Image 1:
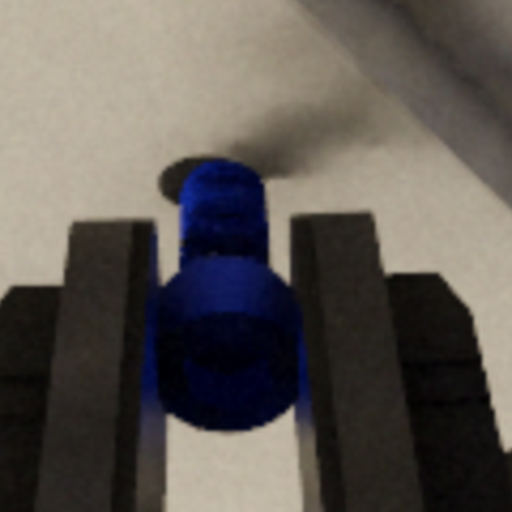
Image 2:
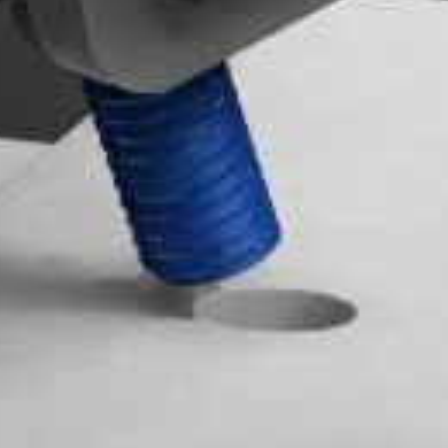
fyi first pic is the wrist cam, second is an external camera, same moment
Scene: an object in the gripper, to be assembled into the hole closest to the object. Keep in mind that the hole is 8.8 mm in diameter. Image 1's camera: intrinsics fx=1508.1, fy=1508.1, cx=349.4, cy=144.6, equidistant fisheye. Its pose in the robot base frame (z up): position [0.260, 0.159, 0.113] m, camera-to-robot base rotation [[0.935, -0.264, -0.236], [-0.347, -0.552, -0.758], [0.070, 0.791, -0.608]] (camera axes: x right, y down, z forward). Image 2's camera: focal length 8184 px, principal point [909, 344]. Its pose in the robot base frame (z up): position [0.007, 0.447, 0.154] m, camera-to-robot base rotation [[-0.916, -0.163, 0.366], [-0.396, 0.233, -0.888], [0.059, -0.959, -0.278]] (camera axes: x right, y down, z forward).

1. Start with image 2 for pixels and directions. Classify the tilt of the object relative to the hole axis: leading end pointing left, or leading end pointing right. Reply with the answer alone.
right

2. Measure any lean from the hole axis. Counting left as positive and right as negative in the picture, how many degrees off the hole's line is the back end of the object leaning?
17.6°

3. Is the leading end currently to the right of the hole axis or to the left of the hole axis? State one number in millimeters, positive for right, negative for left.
-3.7

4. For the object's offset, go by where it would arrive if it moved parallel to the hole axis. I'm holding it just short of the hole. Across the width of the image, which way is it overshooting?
To the left.

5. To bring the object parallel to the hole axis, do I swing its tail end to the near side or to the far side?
far side

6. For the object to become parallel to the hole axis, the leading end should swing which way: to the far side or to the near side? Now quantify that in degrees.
15.2 deg to the near side
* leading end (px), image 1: [223, 193]
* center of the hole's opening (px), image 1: [204, 184]
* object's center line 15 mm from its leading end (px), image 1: [225, 281]
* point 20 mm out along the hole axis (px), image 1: [208, 359]
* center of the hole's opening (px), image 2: [275, 307]
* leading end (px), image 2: [211, 248]
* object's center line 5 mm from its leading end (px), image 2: [187, 174]
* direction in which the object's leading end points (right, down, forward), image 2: [0.23, 0.82, 0.52]
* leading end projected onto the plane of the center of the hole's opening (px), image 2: [209, 308]
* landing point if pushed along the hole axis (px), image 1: [223, 164]
